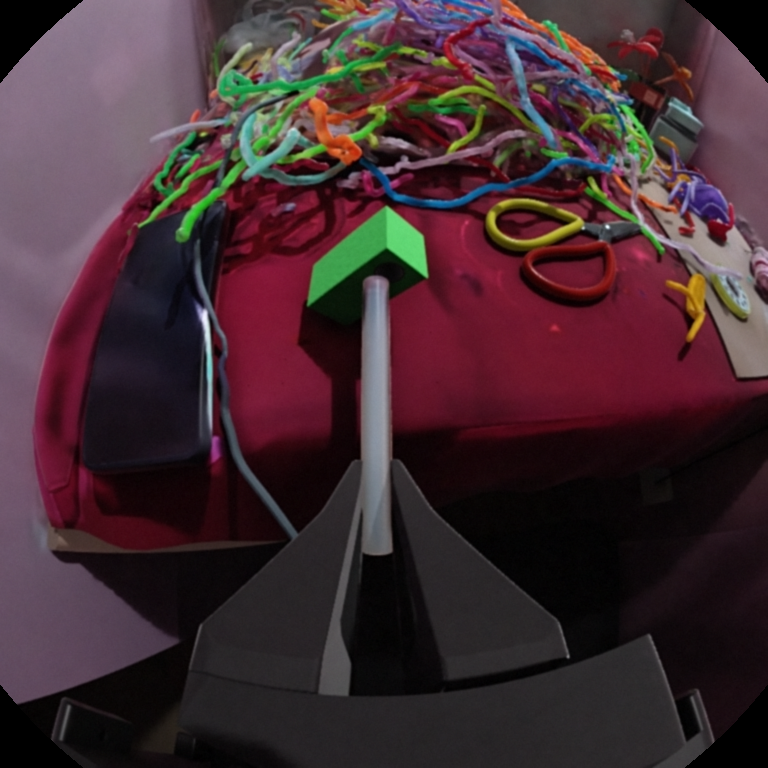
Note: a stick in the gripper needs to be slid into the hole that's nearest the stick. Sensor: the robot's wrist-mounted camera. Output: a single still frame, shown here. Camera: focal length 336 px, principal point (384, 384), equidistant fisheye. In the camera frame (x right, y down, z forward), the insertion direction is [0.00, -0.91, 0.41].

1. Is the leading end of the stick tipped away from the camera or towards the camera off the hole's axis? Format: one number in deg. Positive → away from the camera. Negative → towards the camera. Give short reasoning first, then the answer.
If it were straight, the stick would be seen about 49° from end-on
It's seen about 55° from end-on
Its tail end leans 55 - 49 = 6° away from the camera, so its leading end points towards the camera
Answer: -6
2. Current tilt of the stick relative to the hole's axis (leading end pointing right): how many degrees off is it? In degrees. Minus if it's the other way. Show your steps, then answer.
Leading end at (375, 283)
50 mm back along its center line: (376, 408)
If it were straight, that would be at (374, 403)
The difference has a component of 1.4 px right
At about 3.06 px/mm, that's 1.4 / 3.06 = 0.5 mm
Its tail end leans asin(0.5 / 50) = 1° that way, so its leading end points left
Answer: -1
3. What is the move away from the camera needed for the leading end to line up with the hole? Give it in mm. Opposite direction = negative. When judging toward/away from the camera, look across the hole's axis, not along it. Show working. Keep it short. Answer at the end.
Leading end at (375, 283), hole at (389, 273)
Gap along the axis ≈ 3.8 mm
Pushed straight in, it lands at (375, 275)
Its miss has a component of 2.9 px away from the camera
Scale that way ≈ 1.69 px/mm
Offset = 2.9 / 1.69 = 1.7 mm
Answer: -1.7
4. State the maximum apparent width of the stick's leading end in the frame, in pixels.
26
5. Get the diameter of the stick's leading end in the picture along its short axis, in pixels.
14
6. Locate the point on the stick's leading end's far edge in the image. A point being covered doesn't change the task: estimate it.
(376, 289)
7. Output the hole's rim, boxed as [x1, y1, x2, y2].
[375, 263, 402, 281]
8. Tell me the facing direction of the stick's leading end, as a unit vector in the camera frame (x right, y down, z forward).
[-0.01, -0.95, 0.30]
